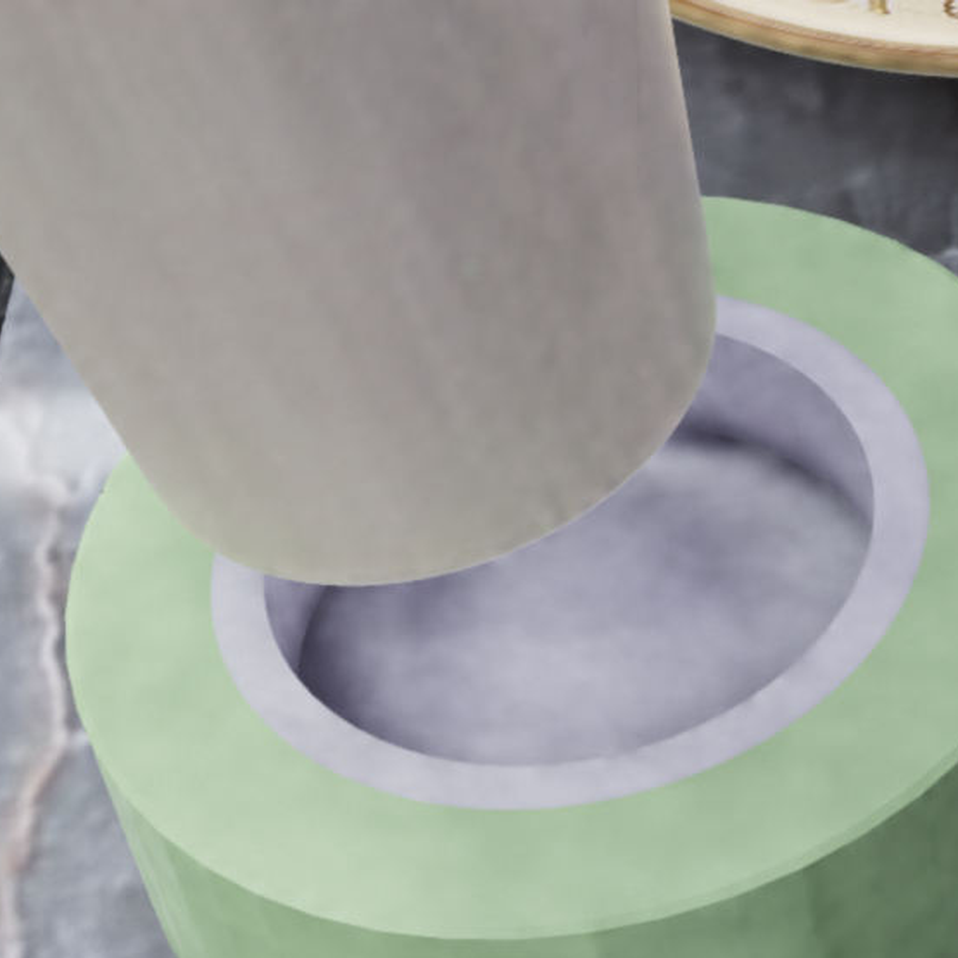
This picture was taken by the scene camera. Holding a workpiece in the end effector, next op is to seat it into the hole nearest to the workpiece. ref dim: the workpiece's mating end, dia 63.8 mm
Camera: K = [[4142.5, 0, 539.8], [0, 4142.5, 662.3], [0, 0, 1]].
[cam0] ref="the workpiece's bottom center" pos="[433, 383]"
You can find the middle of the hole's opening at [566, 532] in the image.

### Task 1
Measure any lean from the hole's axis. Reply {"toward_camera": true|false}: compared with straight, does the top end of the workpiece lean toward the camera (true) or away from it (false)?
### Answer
{"toward_camera": false}

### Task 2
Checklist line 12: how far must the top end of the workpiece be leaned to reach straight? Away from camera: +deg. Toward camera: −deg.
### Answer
-1.6°

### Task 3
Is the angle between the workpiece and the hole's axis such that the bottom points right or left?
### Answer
Right

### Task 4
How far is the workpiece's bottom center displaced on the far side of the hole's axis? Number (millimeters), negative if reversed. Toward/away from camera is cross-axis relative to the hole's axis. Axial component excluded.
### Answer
8

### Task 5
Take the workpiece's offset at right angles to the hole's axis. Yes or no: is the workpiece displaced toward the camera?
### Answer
No

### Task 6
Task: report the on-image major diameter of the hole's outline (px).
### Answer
619 px

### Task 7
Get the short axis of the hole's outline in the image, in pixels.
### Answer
429 px

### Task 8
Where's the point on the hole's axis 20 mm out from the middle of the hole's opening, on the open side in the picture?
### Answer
[531, 393]

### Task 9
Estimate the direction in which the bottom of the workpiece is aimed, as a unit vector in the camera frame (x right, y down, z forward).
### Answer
[0.26, 0.67, 0.69]

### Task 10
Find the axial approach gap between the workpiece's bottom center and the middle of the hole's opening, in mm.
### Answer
18 mm

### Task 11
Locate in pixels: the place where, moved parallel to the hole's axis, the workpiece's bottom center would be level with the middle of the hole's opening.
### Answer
[467, 507]

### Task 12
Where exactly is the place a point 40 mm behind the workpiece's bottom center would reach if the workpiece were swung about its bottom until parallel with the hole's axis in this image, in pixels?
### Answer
[350, 79]
